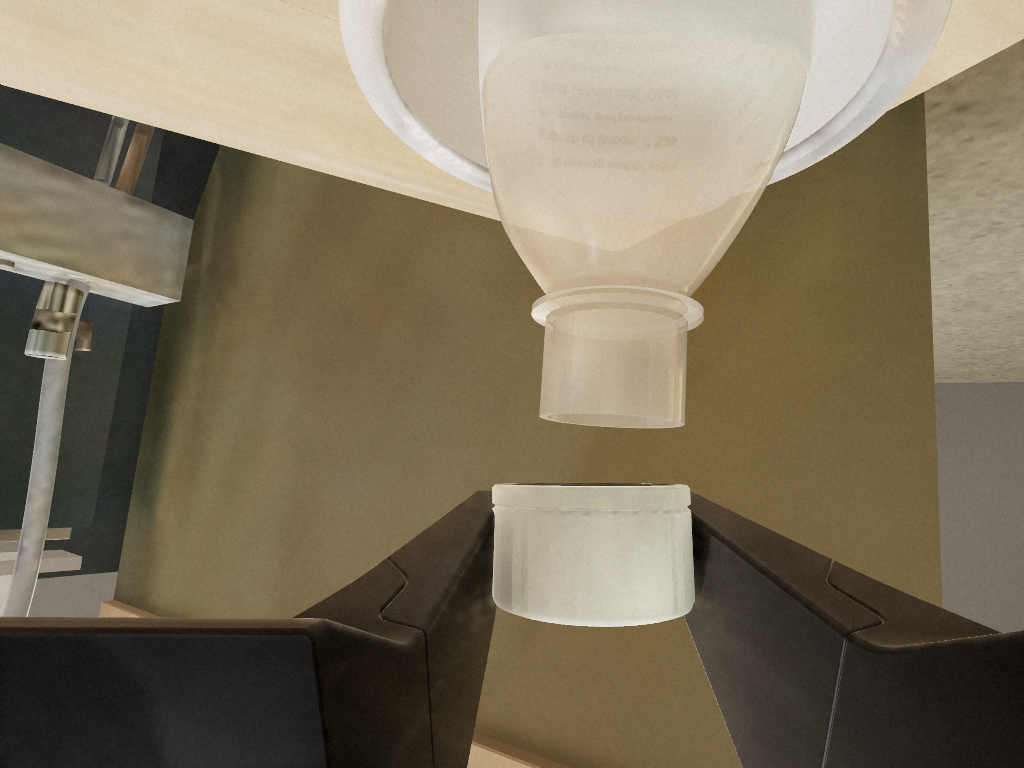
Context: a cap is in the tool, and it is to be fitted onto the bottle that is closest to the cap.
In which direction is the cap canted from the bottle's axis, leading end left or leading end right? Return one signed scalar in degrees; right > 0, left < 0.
-4
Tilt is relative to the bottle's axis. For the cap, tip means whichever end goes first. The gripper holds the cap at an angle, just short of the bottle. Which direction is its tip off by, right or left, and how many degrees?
Left, 4 degrees
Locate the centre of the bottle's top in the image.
(610, 421)
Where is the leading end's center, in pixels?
(588, 484)
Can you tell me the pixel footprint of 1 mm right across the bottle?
5.8
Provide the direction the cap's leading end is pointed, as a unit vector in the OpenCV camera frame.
[0.00, -0.99, 0.15]
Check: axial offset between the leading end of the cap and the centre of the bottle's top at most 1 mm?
No
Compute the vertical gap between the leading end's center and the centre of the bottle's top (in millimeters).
11.0
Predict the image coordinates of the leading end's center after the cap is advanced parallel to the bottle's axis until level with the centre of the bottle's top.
(592, 418)
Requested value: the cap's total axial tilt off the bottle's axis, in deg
4
